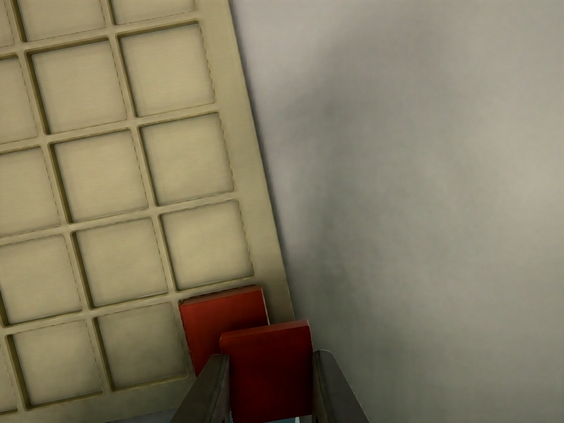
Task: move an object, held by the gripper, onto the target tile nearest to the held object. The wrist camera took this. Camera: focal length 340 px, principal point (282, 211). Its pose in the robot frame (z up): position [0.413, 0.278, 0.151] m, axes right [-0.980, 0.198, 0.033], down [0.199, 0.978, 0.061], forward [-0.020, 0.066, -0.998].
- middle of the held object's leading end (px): (271, 367)
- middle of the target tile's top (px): (229, 337)
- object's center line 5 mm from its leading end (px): (271, 376)
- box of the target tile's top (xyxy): [179, 289, 277, 384]
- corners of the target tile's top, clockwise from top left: (179, 306), (261, 289), (277, 367), (197, 384)
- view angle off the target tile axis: 24.6°
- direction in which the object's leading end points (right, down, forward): [-0.02, -0.04, 1.00]
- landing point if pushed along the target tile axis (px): (271, 356)
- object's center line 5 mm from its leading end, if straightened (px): (271, 376)
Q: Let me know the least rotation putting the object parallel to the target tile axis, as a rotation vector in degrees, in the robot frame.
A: [-1, 0, 0]
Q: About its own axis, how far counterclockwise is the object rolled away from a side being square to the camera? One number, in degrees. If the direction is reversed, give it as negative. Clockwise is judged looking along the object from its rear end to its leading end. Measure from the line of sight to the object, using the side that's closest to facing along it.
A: 9.6
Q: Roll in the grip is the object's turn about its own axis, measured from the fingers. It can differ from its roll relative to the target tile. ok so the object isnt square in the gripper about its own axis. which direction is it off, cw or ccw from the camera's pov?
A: ccw
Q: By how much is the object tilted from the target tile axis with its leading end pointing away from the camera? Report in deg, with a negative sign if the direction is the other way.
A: 1.2
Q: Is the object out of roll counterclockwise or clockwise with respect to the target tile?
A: clockwise
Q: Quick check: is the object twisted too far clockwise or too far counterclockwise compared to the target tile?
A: clockwise
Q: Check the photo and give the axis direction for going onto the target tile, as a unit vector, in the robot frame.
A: [0.00, 0.00, -1.00]
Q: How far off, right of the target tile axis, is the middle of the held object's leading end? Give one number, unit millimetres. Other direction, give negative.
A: 13.6
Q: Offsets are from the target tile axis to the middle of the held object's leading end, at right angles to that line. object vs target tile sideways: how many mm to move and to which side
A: 13.6 mm, left
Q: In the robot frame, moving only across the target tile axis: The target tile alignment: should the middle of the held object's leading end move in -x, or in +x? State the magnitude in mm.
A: +x, 11.4 mm
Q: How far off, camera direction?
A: 4.5 mm too far from the camera.
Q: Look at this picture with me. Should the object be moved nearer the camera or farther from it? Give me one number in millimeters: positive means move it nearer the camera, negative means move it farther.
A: +4.5 mm
